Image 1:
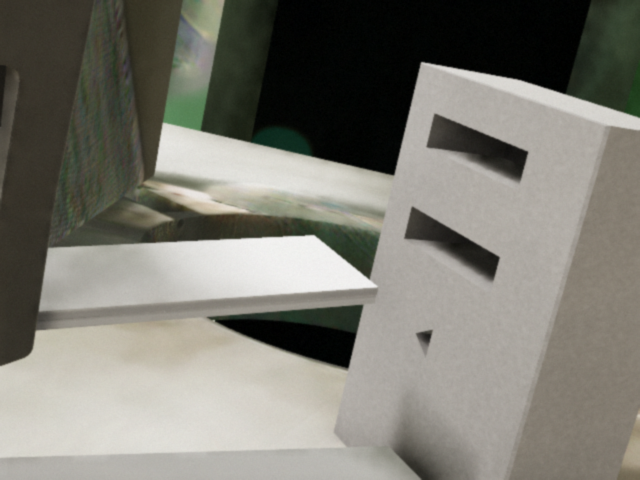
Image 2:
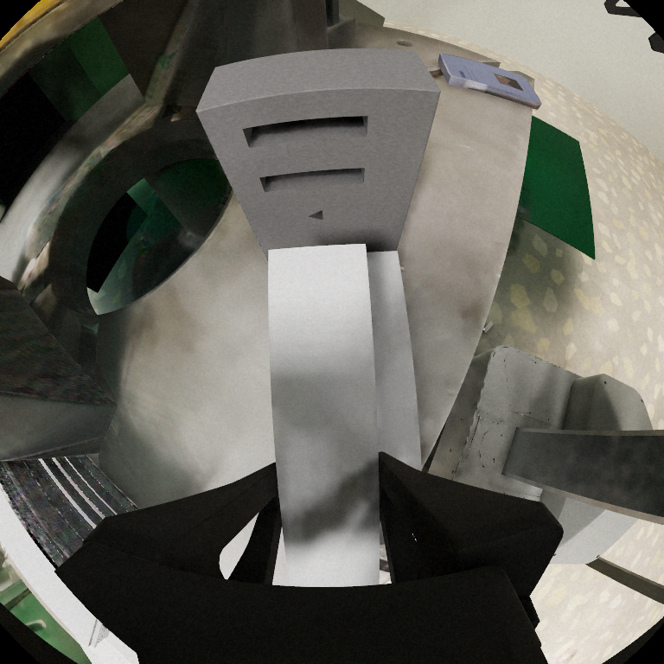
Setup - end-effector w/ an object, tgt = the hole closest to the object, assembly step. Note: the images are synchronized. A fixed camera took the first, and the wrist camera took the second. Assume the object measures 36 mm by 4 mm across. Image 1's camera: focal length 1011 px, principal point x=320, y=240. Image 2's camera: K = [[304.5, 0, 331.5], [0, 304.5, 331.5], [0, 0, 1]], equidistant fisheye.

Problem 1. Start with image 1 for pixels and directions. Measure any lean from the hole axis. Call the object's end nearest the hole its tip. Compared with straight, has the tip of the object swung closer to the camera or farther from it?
closer
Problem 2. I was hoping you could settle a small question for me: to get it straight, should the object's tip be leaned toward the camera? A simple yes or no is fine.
No
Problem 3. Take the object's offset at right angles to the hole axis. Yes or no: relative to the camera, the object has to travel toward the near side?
Yes
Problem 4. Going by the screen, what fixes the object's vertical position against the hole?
Bring it higher
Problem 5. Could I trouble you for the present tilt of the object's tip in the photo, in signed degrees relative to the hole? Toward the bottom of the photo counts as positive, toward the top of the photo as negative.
-7°
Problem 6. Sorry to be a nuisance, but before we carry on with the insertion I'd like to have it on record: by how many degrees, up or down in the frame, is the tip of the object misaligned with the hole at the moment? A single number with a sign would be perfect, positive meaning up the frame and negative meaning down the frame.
+7°
